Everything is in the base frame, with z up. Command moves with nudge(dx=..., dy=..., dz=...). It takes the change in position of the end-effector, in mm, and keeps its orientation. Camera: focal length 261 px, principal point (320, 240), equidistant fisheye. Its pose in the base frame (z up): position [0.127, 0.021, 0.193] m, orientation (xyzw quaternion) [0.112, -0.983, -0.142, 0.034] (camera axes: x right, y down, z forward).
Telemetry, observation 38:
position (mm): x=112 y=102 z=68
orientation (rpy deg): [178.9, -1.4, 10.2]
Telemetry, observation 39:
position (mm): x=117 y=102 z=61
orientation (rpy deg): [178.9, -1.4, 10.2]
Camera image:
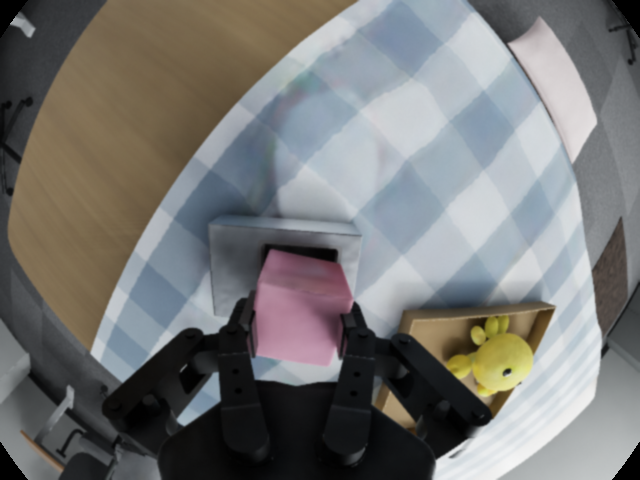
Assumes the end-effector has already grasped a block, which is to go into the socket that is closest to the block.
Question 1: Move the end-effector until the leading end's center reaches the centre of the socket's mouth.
nudge(dx=2, dy=-5, dz=-1)

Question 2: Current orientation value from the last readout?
[178.9, -1.4, 10.2]

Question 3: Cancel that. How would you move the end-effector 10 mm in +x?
nudge(dx=10, dy=0, dz=0)
